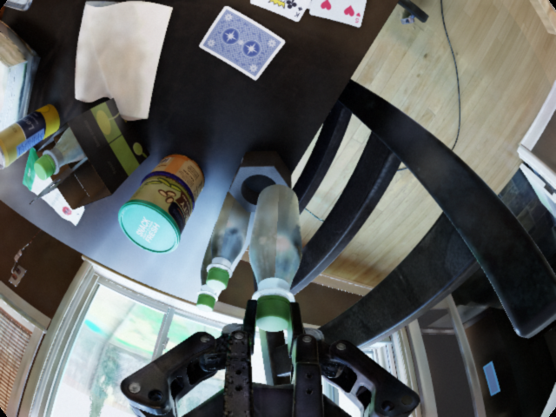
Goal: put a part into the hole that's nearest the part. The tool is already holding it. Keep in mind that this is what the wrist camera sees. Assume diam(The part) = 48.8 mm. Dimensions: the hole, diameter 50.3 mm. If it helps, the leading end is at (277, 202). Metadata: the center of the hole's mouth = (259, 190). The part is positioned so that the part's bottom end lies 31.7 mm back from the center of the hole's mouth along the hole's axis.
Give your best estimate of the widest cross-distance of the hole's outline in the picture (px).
37
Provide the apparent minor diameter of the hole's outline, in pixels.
31
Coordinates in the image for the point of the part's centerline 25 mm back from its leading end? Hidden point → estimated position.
(277, 213)
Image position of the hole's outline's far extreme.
(258, 205)
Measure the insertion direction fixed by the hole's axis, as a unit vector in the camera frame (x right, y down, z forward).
[0.04, -0.62, 0.78]
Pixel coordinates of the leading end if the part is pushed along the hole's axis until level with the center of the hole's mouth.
(278, 188)
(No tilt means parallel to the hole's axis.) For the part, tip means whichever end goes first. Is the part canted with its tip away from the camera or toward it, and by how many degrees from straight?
Tip away from the camera, 6°
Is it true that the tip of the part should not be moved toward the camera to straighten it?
No
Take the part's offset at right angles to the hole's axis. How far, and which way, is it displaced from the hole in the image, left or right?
25.0 mm right
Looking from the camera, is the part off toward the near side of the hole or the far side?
Near side
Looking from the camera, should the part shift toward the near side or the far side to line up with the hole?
Far side
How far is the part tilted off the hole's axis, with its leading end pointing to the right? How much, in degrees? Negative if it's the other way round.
0
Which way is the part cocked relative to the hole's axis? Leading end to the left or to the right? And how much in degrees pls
0°
